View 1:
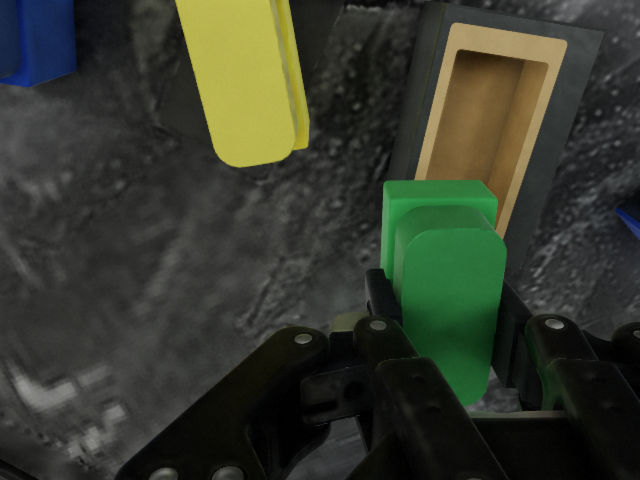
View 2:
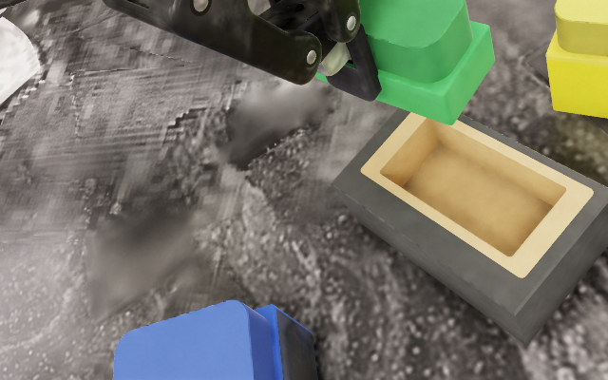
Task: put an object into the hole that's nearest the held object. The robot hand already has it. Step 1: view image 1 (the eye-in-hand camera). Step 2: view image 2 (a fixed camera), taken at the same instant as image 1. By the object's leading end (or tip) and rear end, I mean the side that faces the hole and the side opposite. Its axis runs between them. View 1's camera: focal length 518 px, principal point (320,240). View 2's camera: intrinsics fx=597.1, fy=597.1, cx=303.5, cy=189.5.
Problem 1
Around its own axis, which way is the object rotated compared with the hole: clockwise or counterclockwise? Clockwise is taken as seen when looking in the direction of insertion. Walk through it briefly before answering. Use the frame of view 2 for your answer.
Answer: Across its leading end, its midline runs from (378,101) to (421,38)
Matched to the hole, that would run from (373,98) to (427,40)
So it's rolled about 9° counterclockwise
Answer: counterclockwise
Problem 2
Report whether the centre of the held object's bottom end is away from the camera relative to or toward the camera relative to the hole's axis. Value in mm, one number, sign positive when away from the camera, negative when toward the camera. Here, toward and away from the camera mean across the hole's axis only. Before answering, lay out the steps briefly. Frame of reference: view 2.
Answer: View 2: leading end at (400,69), hole at (465,180)
View 1: leading end at (425,268), hole at (477,147)
Let g be the gap along the axis, d the offset away from view 2's camera, and s the offset to the right in view 2
s ≈ -6.7 mm
In view 2 it looks 48.0 mm out along the axis: 0.52 g + 0.85 d + 0.02 s = 48.0
In view 1 it looks 39.6 mm across the axis (down is positive): 1.0 d + 0.02 s = 39.6
Solving: g = 27.6 mm, d = 39.7 mm
Answer: 39.7
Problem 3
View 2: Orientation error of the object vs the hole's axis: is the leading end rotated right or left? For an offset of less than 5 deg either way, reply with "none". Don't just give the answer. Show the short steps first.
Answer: Leading end at (400,69)
30 mm back along its center line: (379,13)
If it were straight, that would be at (376,14)
The difference has a component of 2.9 px right
At about 3.01 px/mm, that's 2.9 / 3.01 = 1.0 mm
Its rear end leans asin(1.0 / 30) = 2° that way, so its leading end points left
Answer: none
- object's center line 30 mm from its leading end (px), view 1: (444,315)
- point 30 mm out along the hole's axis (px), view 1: (504,174)
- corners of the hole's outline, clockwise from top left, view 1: (457,48), (549,63), (494,232), (414,221)
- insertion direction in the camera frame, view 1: [0.00, -0.43, 0.90]
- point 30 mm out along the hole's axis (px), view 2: (449,136)
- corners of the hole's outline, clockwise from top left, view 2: (428,115), (568,188), (510,258), (378,172)
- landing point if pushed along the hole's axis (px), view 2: (418,111)
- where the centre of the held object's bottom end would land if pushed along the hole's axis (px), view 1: (412,234)
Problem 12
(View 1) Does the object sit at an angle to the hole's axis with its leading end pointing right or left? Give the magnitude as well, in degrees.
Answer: right, 1 deg
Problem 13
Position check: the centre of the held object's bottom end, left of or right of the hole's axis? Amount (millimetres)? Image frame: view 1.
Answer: left, 20.8 mm
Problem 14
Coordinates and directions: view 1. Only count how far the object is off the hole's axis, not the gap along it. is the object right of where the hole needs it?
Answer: no
